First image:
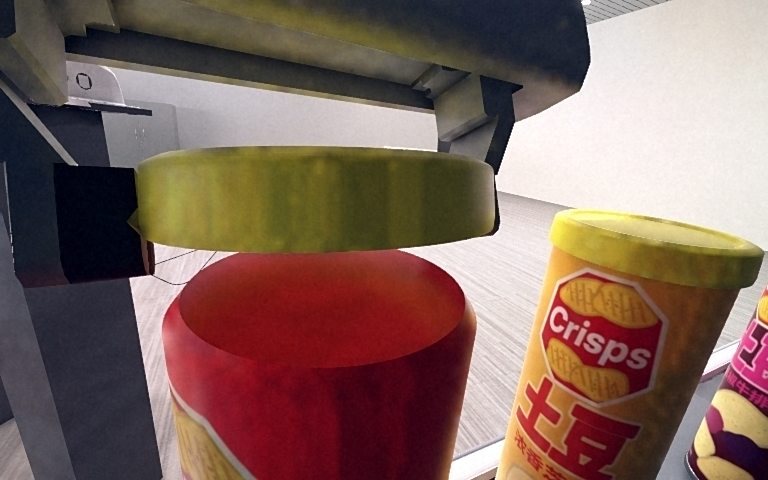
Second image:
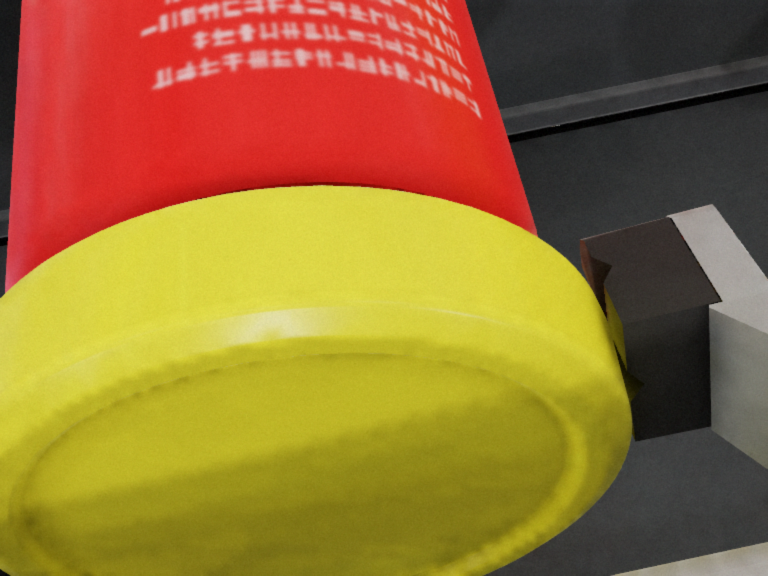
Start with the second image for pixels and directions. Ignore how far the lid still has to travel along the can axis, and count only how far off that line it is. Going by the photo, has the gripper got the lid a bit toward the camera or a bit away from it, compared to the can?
A bit toward the camera, 4.4 mm.

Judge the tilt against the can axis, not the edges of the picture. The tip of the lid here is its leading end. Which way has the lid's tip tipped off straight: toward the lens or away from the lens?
Away from the lens, by 8.5°.

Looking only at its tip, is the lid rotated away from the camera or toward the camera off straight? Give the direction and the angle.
Away from the camera, 8.5°

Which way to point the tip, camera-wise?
Toward the camera.

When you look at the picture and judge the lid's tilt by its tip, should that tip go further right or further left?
The tip should go further left.
